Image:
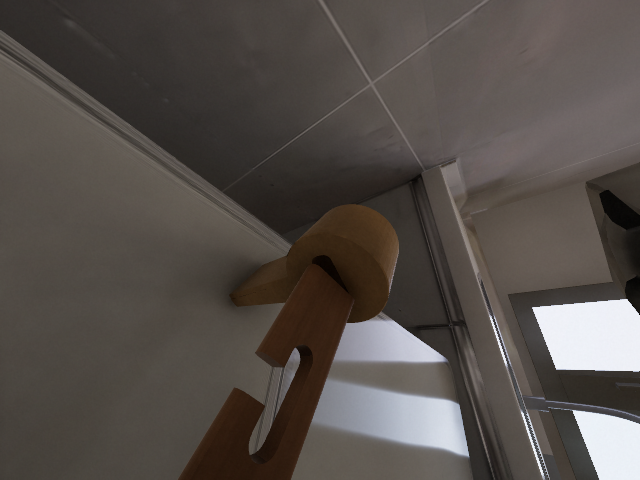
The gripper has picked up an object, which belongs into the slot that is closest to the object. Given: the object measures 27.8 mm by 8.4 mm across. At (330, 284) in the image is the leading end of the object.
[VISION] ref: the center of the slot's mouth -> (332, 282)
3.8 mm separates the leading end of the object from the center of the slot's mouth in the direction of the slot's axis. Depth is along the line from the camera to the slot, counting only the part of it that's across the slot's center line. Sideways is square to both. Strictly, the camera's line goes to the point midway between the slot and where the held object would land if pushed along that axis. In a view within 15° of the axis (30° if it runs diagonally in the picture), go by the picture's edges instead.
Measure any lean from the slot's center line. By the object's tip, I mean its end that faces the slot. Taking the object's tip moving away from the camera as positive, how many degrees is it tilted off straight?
-11°
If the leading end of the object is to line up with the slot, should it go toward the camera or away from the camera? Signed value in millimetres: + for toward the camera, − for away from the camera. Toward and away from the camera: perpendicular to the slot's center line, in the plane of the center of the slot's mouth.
-1.7
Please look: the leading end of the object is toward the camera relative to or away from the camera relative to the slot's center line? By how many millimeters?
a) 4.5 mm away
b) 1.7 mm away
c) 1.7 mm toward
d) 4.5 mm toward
c
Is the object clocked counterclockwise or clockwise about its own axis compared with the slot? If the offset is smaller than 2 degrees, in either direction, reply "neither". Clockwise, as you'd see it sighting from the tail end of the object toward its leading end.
Counterclockwise
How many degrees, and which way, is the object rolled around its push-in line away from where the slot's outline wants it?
14° counterclockwise.
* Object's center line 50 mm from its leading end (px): (273, 406)
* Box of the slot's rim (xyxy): [311, 255, 352, 307]
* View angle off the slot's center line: 44 degrees
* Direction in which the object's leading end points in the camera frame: [0.39, -0.62, 0.68]
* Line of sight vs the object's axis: 56 degrees
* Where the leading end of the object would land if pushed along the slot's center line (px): (333, 279)
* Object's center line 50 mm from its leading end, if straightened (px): (268, 392)
